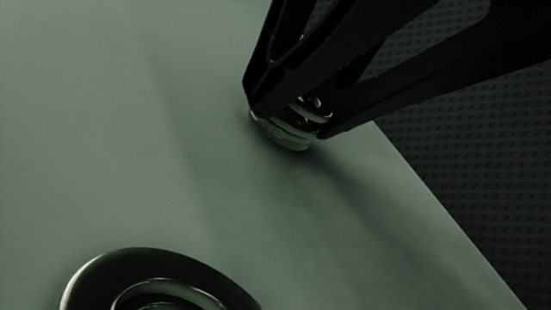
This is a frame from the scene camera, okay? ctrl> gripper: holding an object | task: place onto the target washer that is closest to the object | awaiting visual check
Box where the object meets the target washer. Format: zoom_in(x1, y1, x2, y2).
zoom_in(200, 40, 340, 180)
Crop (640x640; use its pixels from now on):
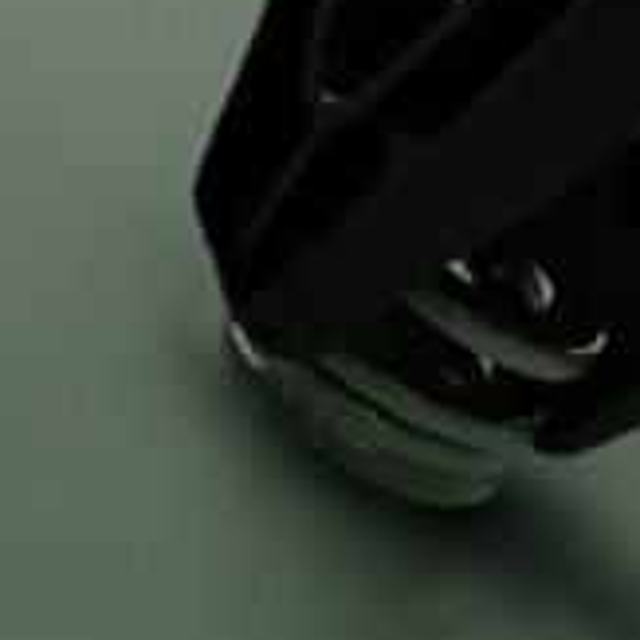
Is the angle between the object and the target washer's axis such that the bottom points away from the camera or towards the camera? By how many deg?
away, 3 deg
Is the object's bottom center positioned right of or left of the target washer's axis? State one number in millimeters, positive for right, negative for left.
0.4
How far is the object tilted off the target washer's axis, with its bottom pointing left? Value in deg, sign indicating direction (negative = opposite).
5
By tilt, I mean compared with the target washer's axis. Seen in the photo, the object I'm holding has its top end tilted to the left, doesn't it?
No
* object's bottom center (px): (456, 268)
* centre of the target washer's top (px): (412, 324)
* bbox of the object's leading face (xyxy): [320, 158, 589, 382]
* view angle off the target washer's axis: 71 deg
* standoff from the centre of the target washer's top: 4.7 mm
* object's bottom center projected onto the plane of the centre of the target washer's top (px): (416, 330)
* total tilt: 5 deg
